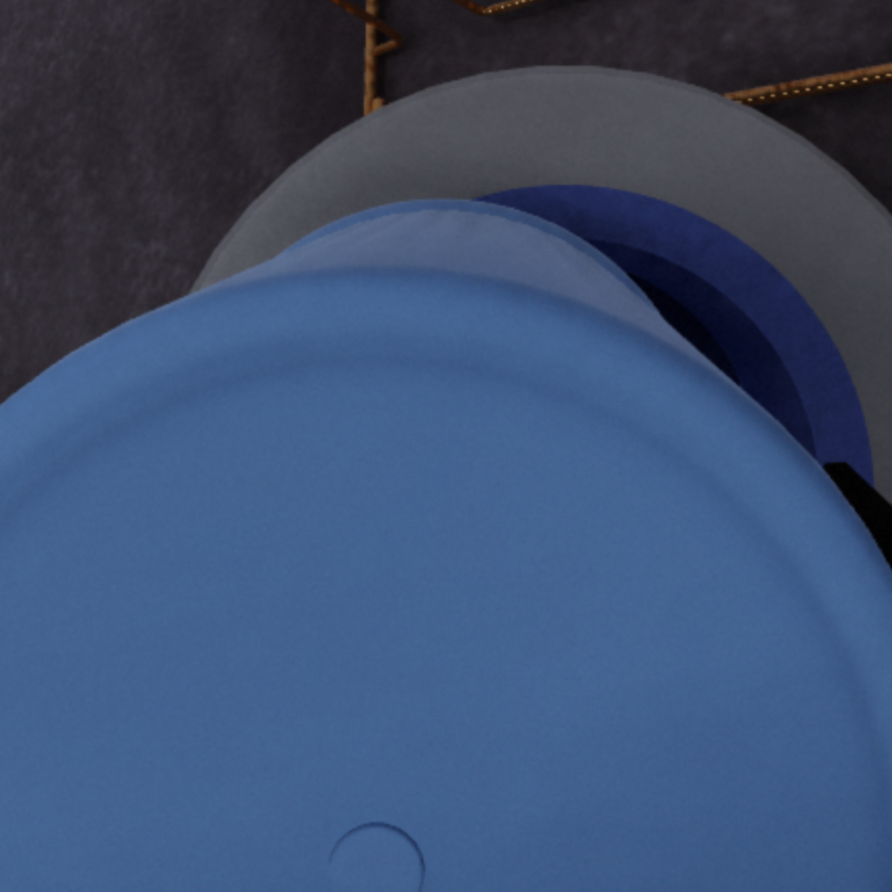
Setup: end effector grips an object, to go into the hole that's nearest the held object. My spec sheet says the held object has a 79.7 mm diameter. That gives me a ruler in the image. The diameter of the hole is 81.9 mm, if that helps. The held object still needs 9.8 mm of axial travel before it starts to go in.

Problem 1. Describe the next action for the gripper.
Tilt the object's rear end 3° up in the image, pivoting on its leading end. Move the object 19.7 mm right and 5.7 mm down in the image. Then guide it straight in.
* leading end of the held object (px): (442,461)
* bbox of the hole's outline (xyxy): [315, 239, 817, 744]
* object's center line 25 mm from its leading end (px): (436,496)
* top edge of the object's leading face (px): (441,200)
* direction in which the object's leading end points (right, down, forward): [0.00, -0.01, 1.00]
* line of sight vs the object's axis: 10°
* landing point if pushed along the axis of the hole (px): (444,453)
